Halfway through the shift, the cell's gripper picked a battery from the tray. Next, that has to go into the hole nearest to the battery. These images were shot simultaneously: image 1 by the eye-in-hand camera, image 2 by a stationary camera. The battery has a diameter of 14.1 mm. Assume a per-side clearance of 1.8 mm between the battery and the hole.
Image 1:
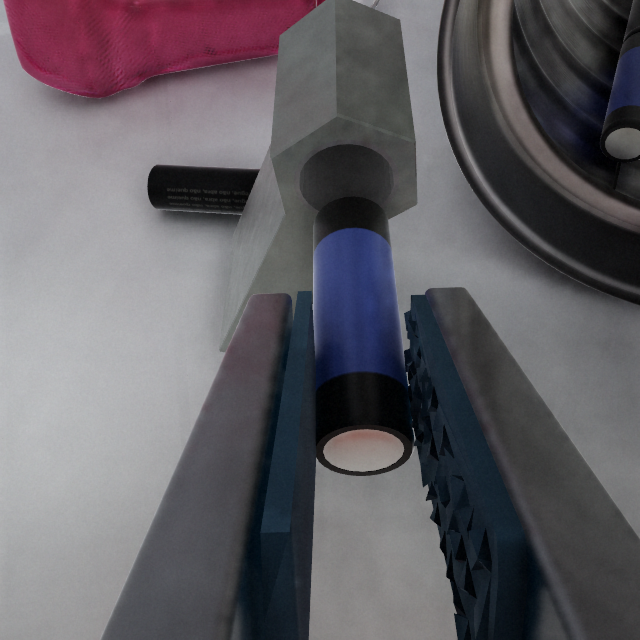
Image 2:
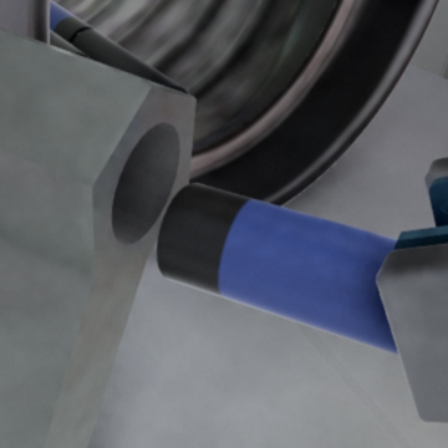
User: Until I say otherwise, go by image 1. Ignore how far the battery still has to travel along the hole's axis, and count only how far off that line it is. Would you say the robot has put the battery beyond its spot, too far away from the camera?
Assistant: Yes
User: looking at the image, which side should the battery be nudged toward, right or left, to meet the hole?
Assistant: left
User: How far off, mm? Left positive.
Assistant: -0.6 mm
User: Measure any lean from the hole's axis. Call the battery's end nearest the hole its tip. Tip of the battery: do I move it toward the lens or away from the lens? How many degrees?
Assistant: Toward the lens, 5.8°
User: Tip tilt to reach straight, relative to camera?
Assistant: 5.8° toward the camera.
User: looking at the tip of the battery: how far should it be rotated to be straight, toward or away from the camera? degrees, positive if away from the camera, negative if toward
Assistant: -5.8°
